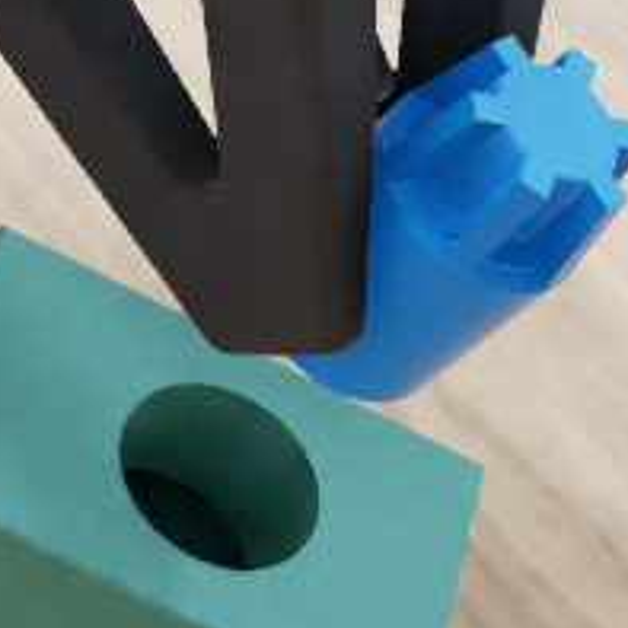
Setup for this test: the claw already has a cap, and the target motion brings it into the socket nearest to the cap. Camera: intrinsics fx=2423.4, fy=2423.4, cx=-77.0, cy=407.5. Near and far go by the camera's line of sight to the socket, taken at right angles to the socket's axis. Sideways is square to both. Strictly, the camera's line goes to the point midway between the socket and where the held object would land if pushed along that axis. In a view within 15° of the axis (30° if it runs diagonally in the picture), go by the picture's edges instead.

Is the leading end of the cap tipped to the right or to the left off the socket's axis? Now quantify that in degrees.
7° left

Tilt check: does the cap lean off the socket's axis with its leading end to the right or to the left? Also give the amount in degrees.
7° left

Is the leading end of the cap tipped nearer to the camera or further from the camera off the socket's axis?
further
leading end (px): (349, 306)
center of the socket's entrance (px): (220, 474)
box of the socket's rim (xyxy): [118, 383, 319, 570]
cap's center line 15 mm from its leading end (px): (453, 215)
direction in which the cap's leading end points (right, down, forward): [-0.38, 0.43, 0.82]
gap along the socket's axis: 25.2 mm
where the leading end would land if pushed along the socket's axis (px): (221, 467)
